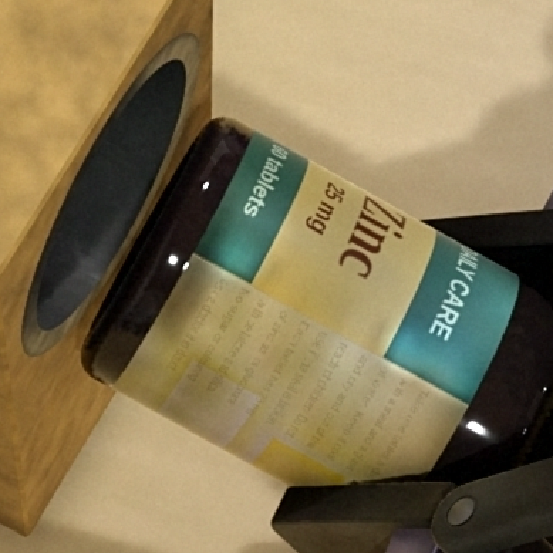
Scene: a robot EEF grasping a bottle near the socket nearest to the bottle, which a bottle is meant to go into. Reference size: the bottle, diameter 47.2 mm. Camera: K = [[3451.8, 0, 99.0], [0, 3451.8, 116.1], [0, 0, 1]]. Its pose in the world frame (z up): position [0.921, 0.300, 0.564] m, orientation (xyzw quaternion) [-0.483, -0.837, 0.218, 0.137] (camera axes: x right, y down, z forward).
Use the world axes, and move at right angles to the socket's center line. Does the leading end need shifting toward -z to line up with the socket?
no
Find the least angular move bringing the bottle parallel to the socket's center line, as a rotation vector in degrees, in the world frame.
[14, 0, -4]
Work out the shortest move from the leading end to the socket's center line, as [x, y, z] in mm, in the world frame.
[-0.5, 0.0, 7.3]
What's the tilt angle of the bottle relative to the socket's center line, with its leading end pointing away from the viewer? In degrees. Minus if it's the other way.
-14
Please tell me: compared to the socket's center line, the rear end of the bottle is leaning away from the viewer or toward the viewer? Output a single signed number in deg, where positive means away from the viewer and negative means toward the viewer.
14
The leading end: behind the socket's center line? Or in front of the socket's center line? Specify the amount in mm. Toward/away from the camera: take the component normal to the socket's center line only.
6 mm behind
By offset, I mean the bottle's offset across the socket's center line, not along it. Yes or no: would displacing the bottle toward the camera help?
Yes
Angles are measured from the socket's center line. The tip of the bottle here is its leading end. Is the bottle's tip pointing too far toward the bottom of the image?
No
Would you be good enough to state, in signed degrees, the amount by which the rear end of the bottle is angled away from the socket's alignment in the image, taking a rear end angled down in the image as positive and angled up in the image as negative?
+2°
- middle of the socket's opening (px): (112, 195)
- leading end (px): (143, 236)
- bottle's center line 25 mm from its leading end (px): (280, 312)
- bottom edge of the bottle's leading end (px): (74, 361)
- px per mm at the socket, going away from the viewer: 1.4
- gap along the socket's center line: 6 mm
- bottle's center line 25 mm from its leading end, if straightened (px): (281, 307)
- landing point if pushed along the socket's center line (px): (110, 219)
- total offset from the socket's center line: 7 mm
